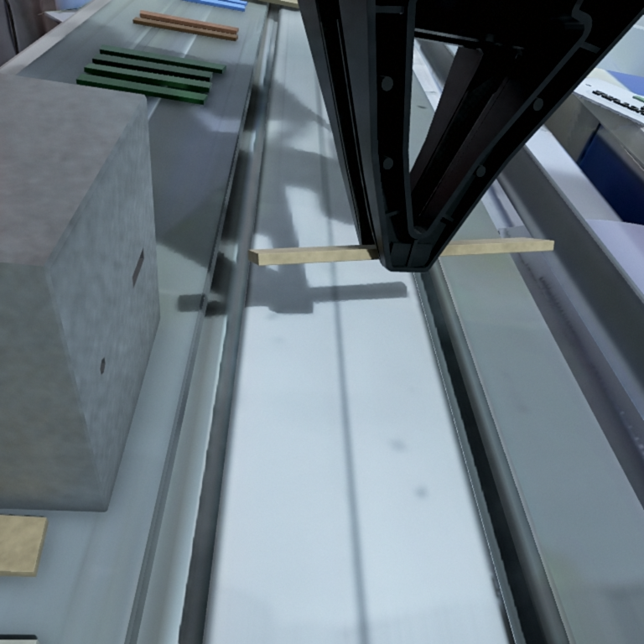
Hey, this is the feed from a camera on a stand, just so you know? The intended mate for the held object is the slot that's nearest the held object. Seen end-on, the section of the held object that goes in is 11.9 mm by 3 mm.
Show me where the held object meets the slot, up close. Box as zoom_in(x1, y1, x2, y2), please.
zoom_in(30, 60, 370, 400)
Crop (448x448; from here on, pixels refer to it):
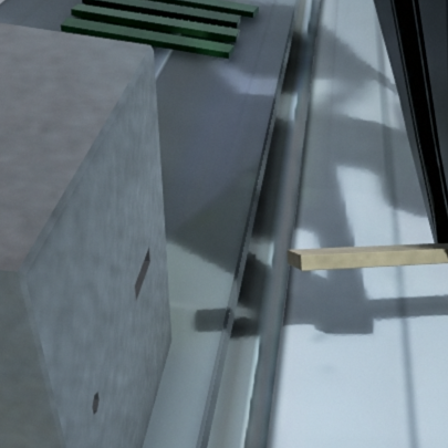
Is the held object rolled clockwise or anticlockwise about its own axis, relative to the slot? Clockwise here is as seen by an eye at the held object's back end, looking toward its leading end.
Clockwise
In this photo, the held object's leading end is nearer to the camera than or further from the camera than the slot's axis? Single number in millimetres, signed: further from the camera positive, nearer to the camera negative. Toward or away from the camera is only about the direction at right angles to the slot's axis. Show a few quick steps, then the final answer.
Leading end at (292, 260), slot at (142, 273)
Gap along the axis ≈ 29.0 mm
Pushed straight in, it lands at (141, 243)
Its miss has a component of 3.5 px nearer to the camera
Scale that way ≈ 1.13 px/mm
Offset = 3.5 / 1.13 = 3.1 mm
Final answer: -3.1
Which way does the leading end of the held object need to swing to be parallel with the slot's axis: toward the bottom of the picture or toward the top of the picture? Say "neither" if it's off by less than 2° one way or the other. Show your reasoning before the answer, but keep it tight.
Leading end at (292, 260)
30 mm back along its center line: (431, 253)
If it were straight, that would be at (438, 275)
The difference has a component of 22.7 px toward the top of the picture
At about 4.8 px/mm, that's 22.7 / 4.8 = 4.7 mm
Its back end leans asin(4.7 / 30) = 9° that way, so its leading end points toward the bottom of the picture
Final answer: Up
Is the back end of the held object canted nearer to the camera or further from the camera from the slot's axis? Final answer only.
Further
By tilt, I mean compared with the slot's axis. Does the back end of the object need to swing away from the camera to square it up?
No
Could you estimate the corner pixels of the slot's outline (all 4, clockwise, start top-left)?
(148, 247), (150, 262), (136, 300), (134, 285)
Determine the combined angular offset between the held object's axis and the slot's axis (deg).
13
